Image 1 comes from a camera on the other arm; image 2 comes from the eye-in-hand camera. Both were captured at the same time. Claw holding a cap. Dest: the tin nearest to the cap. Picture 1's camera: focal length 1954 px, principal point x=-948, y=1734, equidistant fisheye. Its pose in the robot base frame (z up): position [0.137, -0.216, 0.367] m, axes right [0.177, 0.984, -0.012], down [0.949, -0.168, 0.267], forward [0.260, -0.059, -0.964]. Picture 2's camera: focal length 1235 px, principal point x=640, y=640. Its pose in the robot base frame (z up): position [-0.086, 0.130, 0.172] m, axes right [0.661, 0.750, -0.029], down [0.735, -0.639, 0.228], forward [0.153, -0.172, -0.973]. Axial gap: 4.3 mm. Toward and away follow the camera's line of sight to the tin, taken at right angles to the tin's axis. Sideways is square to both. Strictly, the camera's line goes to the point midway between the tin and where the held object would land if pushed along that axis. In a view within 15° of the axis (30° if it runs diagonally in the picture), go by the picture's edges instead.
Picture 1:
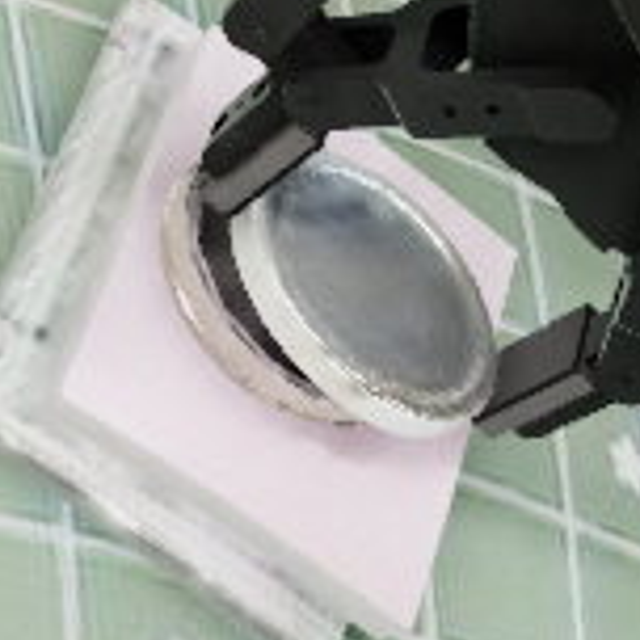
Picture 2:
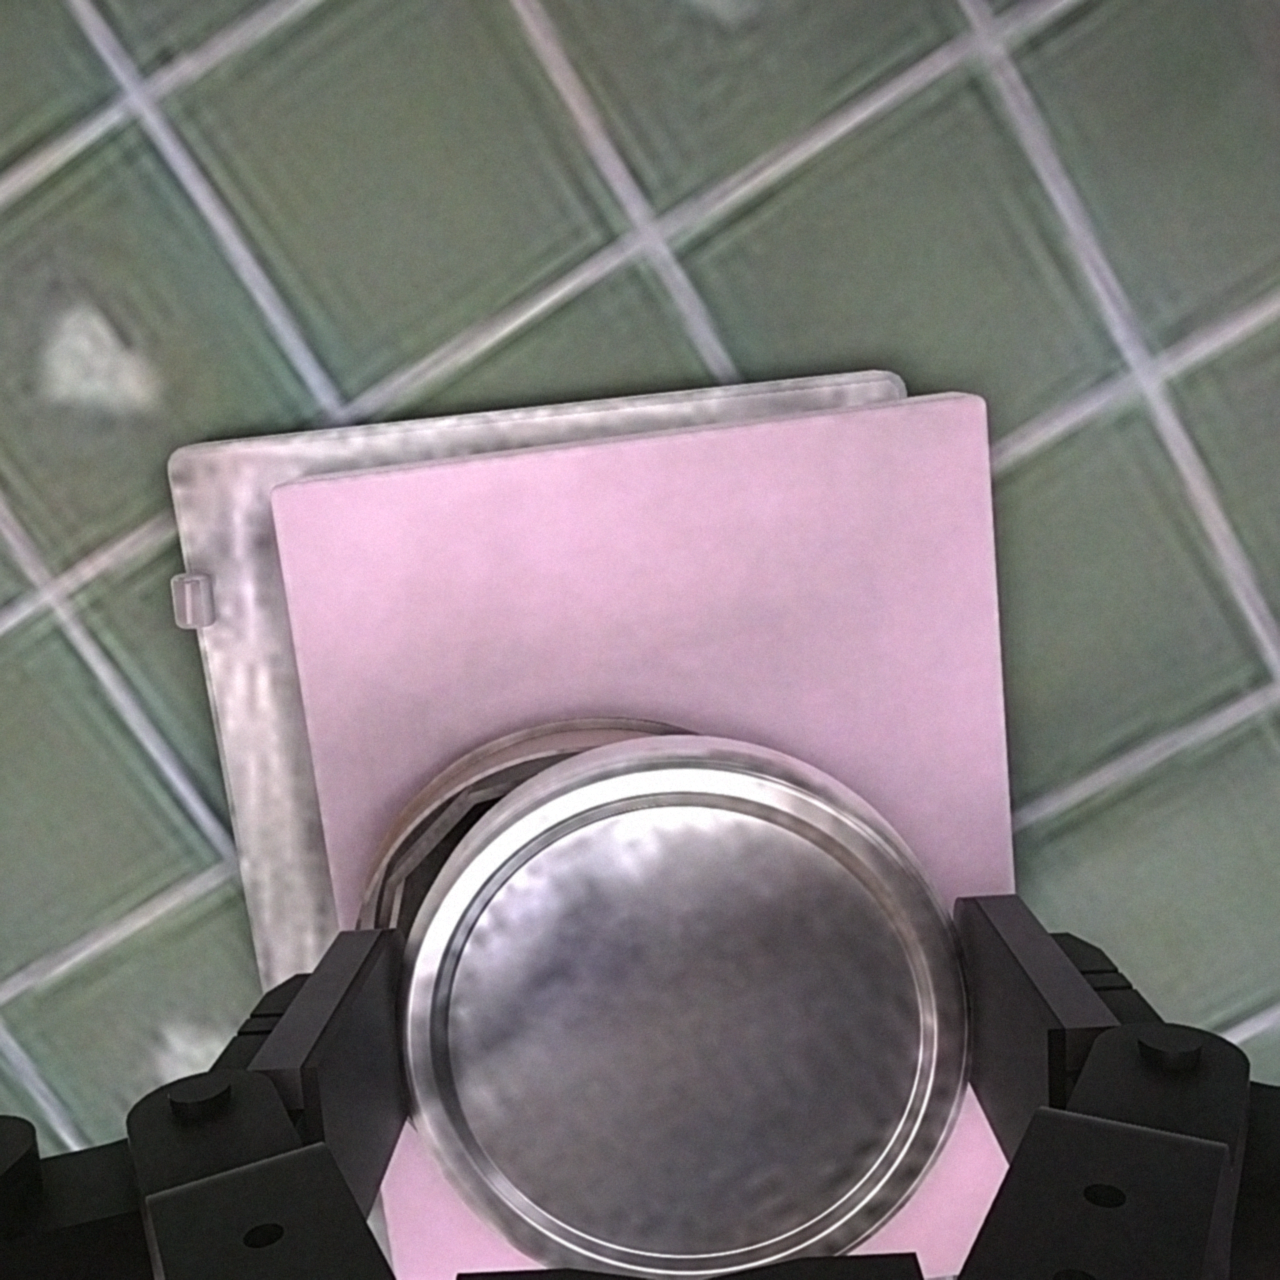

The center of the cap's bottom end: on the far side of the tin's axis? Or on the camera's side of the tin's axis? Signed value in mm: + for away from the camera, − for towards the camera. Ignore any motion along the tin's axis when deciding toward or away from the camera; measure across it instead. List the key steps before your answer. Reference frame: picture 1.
Picture 1: leading end at x=357, y=297, tin at x=311, y=275
Picture 2: leading end at x=682, y=1005, tin at x=604, y=989
Let g be the gap along the axis, d the offset away from picture 1's camera, and s the offset downward in picture 1
s ≈ 9.0 mm
In picture 1 it looks 5.5 mm out along the axis: 0.71 g + 0.71 d - 0.01 s = 5.5
In picture 2 it looks 0.7 mm out along the axis: 0.49 g - 0.85 d + 0.19 s = 0.7
Solving: g = 4.2 mm, d = 3.6 mm
=> 3.6
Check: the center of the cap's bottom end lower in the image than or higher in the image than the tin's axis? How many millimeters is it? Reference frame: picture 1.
Lower, 9.0 mm
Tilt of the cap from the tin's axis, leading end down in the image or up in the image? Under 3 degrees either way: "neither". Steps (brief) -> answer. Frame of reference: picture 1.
Leading end at x=357, y=297
10 mm back along its center line: x=385, y=279
If it were straight, that would be at x=383, y=281
The difference has a component of 1.4 px up in the image
At about 4.95 px/mm, that's 1.4 / 4.95 = 0.3 mm
Its back end leans asin(0.3 / 10) = 2° that way, so its leading end points down in the image
=> neither
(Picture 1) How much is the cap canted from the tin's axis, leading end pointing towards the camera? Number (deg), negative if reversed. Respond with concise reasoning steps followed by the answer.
Leading end at x=357, y=297
10 mm back along its center line: x=385, y=279
If it were straight, that would be at x=383, y=281
The difference has a component of 2.9 px away from the camera
At about 2.9 px/mm, that's 2.9 / 2.9 = 1.0 mm
Its back end leans asin(1.0 / 10) = 6° that way, so its leading end points towards the camera
=> 6
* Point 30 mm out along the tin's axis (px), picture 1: x=389, y=224
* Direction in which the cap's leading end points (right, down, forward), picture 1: [-0.04, -0.18, 0.98]
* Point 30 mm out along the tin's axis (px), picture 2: x=587, y=1139
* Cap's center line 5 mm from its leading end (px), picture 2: x=682, y=1023
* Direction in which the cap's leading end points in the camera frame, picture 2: [0.02, -0.13, 0.99]
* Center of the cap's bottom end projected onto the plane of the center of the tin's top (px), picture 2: x=682, y=987
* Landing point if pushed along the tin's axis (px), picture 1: x=346, y=304
